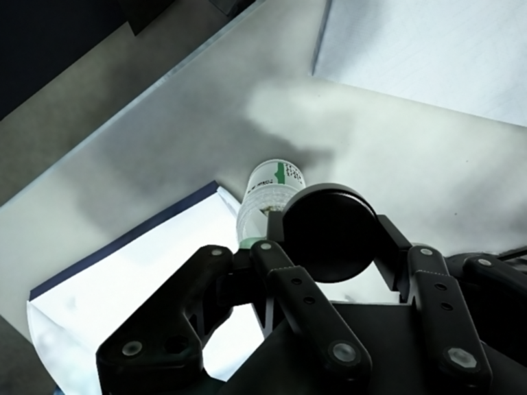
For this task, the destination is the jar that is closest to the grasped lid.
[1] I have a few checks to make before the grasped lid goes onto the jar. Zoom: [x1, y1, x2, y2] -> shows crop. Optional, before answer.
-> [170, 120, 440, 390]
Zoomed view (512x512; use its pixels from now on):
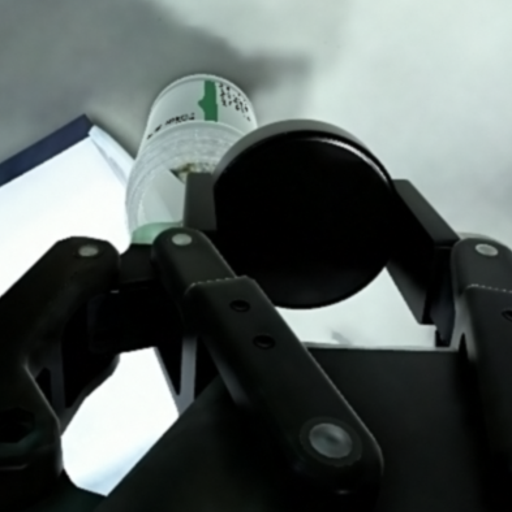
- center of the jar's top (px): (199, 222)
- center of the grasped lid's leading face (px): (295, 206)
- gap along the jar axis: 6.5 mm
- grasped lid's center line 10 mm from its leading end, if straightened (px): (301, 222)
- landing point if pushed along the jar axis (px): (292, 197)
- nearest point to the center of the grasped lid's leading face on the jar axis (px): (199, 232)
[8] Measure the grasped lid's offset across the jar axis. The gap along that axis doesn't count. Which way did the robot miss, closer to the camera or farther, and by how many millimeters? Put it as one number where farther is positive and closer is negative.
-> -3.9 mm
